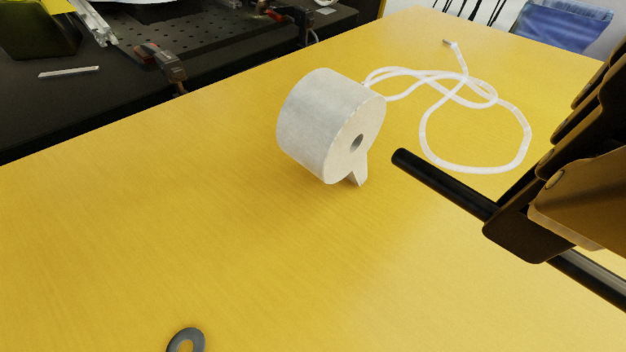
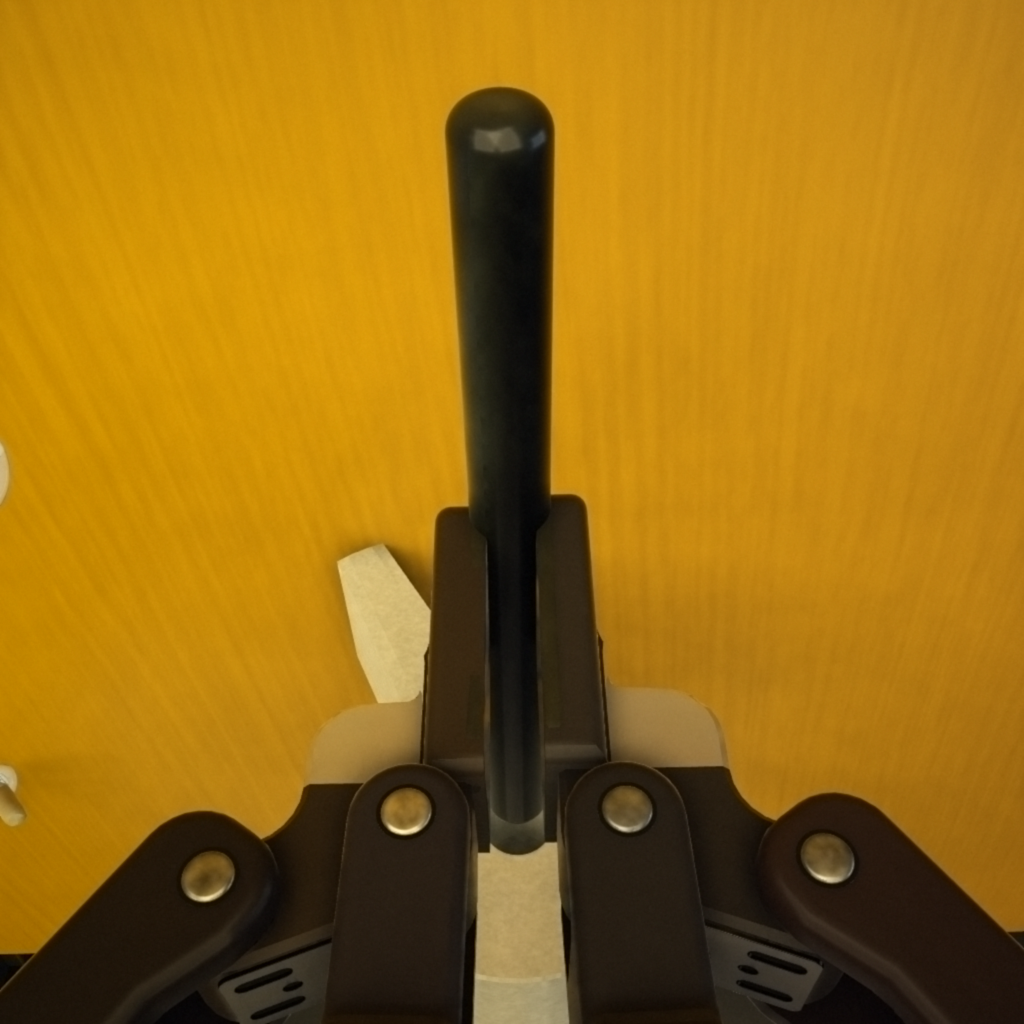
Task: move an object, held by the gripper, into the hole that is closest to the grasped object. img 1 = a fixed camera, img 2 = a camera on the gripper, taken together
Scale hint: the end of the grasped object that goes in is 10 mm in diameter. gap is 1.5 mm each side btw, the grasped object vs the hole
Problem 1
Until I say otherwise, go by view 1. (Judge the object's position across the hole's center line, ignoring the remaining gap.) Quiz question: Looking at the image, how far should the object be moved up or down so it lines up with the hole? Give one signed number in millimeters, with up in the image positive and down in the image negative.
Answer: -6.0 mm

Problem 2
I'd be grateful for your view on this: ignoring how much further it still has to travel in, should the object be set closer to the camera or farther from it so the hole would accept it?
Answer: farther

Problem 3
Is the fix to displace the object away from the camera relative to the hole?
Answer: Yes
